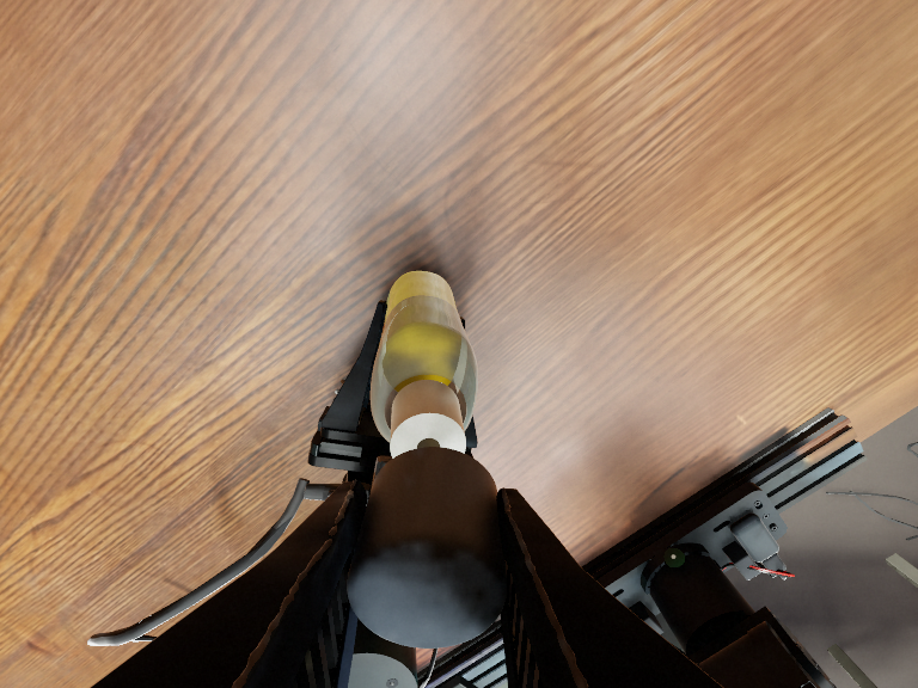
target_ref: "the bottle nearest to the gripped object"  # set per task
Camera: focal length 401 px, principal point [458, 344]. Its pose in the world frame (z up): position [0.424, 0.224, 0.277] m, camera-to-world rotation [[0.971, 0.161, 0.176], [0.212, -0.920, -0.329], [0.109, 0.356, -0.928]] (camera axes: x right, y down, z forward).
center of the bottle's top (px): [428, 447]
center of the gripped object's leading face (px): [434, 500]
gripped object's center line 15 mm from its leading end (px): [430, 549]
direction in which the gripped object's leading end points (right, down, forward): [0.00, -0.36, 0.93]
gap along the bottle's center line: 35 mm
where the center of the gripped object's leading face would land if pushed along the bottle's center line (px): [429, 425]
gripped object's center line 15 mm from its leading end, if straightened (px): [438, 549]
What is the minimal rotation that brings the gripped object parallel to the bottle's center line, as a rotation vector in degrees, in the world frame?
[-1, 6, 0]
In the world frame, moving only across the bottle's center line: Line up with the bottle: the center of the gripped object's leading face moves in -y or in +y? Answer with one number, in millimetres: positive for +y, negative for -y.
-9
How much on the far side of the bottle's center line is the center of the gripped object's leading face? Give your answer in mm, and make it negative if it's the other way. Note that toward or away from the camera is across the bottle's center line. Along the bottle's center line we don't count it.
-9
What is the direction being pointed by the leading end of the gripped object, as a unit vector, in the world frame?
[0.11, 0.02, -0.99]
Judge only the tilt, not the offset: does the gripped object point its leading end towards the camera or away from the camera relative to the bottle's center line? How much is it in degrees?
0°
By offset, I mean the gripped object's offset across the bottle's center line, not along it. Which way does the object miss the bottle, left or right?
right
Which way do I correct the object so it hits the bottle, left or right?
left
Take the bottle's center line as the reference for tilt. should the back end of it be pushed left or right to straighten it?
right
